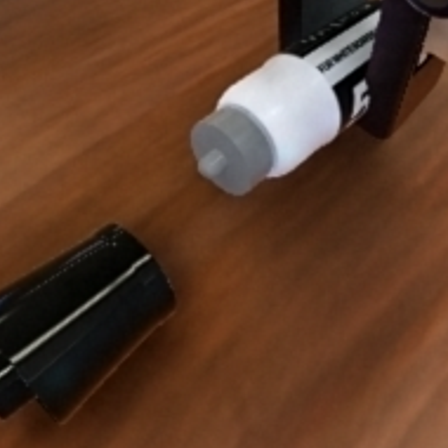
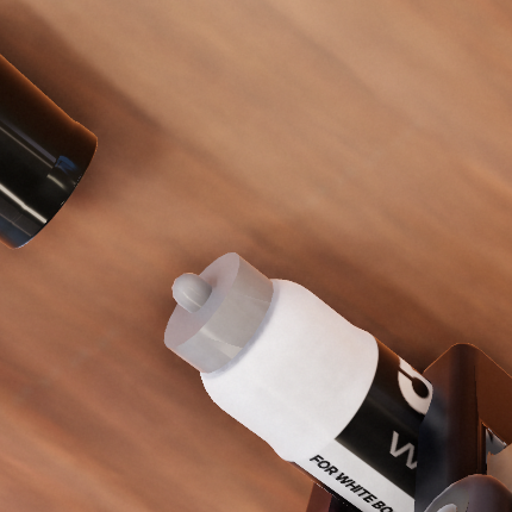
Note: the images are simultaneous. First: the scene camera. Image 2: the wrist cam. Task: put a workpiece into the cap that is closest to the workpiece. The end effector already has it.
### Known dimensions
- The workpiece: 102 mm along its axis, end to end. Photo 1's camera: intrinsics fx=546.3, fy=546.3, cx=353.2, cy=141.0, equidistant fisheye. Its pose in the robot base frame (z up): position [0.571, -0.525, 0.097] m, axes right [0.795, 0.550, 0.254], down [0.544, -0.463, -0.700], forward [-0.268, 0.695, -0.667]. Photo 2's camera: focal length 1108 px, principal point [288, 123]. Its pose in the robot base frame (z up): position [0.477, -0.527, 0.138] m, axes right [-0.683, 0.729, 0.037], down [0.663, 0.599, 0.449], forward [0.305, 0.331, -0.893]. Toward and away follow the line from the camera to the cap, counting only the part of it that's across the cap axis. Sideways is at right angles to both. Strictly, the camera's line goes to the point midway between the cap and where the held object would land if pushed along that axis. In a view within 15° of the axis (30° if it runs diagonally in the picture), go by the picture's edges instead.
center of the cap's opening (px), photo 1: [139, 268]
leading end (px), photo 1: [202, 173]
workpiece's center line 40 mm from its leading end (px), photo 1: [354, 60]
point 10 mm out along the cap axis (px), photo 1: [189, 229]
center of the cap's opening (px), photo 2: [54, 192]
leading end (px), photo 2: [176, 279]
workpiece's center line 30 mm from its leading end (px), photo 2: [368, 426]
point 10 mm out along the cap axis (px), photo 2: [123, 242]
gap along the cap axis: 15.4 mm
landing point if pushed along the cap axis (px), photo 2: [65, 199]
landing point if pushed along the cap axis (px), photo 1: [121, 230]
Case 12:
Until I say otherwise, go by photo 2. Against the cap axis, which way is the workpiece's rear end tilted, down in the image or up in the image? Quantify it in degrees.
down, 2 degrees
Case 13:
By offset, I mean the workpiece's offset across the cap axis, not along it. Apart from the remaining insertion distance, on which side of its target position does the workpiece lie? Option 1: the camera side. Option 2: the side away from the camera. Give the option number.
1
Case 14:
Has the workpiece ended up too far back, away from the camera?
No
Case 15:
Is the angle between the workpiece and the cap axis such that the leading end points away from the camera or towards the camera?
away
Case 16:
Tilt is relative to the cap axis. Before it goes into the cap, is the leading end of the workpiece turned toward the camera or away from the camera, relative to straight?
away
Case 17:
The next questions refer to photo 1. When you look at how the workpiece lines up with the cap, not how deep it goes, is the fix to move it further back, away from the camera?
Yes
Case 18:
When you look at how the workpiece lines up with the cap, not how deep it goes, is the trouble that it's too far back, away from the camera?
No
